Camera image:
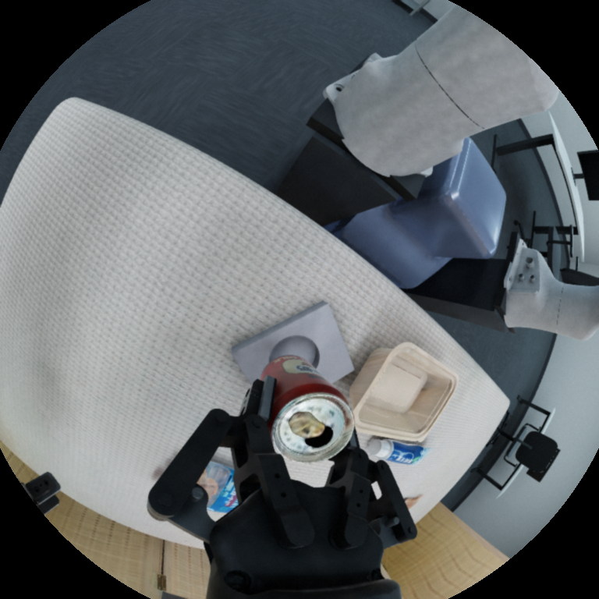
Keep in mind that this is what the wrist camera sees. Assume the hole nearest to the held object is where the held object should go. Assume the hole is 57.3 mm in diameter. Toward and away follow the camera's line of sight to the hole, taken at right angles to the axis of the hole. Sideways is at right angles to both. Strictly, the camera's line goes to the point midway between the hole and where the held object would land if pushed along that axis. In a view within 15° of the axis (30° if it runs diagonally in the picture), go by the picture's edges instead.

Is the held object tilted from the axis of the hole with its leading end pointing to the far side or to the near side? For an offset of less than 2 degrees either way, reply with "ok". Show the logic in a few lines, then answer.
If it were straight, the held object would be seen about 32° from end-on
It's seen about 22° from end-on
Its tail end leans 32 - 22 = 10° to the near side, so its leading end points to the far side
Final answer: Far side
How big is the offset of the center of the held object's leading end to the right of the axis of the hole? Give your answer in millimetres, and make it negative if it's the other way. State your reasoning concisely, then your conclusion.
Leading end at [288, 382], hole at [294, 360]
Gap along the axis ≈ 43.9 mm
Pushed straight in, it lands at [279, 363]
Its miss has a component of 15.1 px left
Scale that way ≈ 0.92 px/mm
Offset = 15.1 / 0.92 = 16.4 mm
Final answer: -16.4
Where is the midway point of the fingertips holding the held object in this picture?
[302, 404]
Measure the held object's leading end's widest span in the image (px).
57 px
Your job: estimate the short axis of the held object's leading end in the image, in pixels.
52 px
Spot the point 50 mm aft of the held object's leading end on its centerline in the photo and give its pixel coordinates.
[300, 405]
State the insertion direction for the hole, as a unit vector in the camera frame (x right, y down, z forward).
[-0.27, -0.15, 0.95]
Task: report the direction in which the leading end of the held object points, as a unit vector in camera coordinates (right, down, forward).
[-0.21, 0.01, 0.98]
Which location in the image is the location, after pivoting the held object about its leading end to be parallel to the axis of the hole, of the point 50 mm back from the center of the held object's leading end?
[304, 414]
